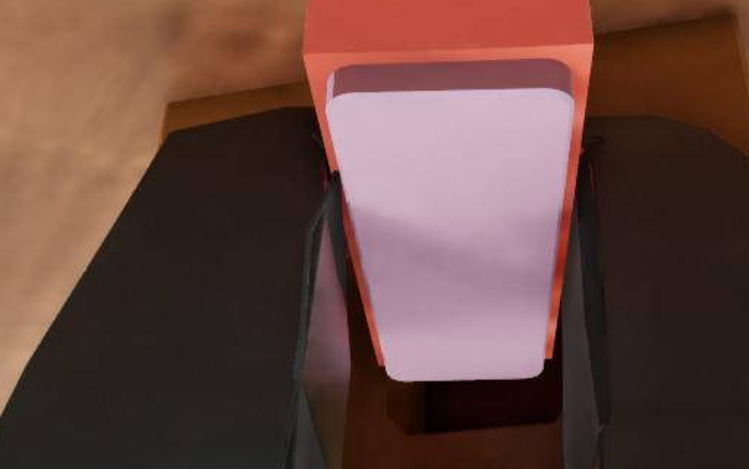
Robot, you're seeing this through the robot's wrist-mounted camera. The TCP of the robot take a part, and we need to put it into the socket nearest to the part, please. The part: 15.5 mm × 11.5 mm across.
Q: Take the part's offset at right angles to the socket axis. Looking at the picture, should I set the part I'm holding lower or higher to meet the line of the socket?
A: lower

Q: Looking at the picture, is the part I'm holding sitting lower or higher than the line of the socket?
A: higher

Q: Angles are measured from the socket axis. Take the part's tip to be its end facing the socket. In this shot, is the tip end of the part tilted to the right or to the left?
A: It's tilted to the left.
